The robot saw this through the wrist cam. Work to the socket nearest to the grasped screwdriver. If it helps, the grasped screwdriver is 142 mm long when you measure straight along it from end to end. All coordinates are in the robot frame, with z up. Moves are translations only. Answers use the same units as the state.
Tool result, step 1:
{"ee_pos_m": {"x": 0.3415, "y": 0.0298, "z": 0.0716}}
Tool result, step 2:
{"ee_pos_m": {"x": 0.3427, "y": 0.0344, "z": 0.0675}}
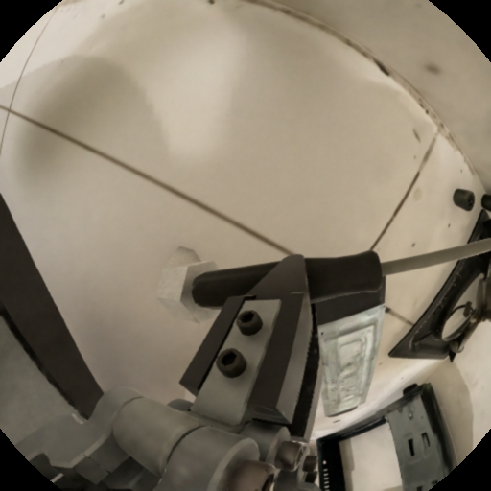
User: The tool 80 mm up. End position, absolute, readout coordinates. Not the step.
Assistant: {"x": 0.3427, "y": 0.0344, "z": 0.1475}
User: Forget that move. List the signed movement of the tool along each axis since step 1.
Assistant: {"x": 0.0012, "y": 0.0046, "z": -0.0041}
